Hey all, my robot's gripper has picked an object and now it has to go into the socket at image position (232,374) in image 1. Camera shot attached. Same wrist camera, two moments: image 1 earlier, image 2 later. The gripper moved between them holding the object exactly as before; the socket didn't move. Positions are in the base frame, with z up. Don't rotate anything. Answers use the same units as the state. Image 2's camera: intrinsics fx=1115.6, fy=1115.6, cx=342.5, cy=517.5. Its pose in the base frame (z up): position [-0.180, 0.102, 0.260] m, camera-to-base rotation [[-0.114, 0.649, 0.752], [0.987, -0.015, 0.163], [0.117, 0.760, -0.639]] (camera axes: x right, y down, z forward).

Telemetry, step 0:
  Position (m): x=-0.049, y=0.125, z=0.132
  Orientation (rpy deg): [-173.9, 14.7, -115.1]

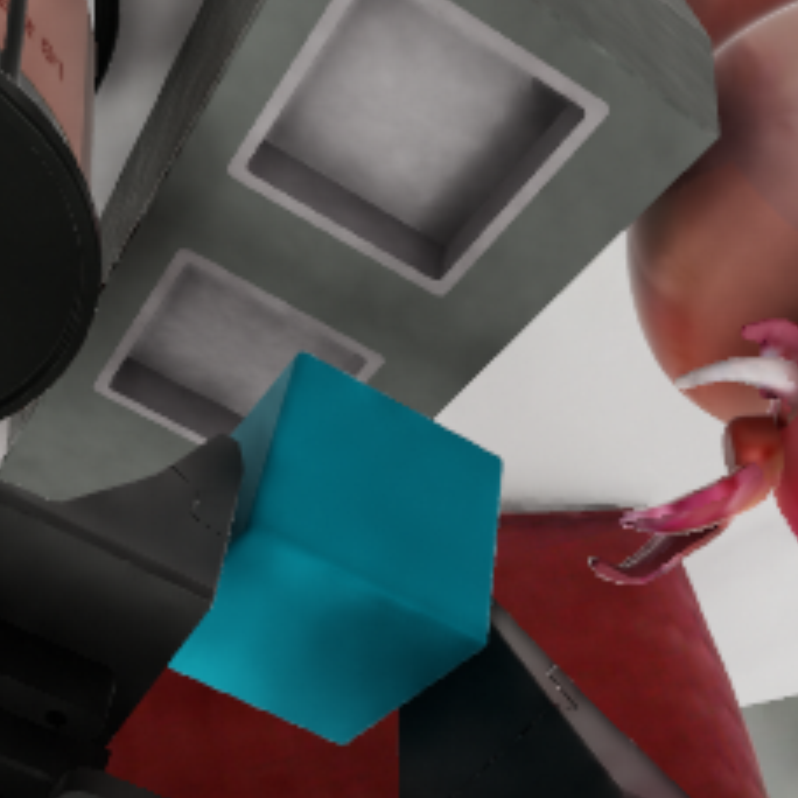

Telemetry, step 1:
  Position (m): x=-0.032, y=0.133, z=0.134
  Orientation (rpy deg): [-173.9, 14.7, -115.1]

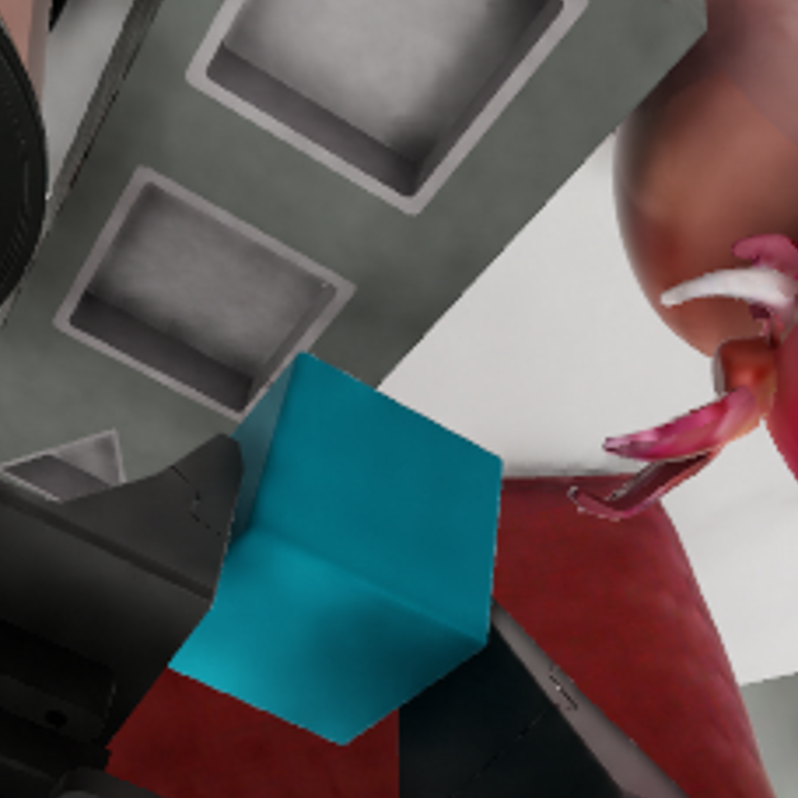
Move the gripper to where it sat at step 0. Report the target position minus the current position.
x=-0.017, y=-0.008, z=-0.002
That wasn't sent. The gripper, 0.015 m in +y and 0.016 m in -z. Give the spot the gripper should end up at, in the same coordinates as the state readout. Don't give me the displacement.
x=-0.032, y=0.148, z=0.118
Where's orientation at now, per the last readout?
[-173.9, 14.7, -115.1]
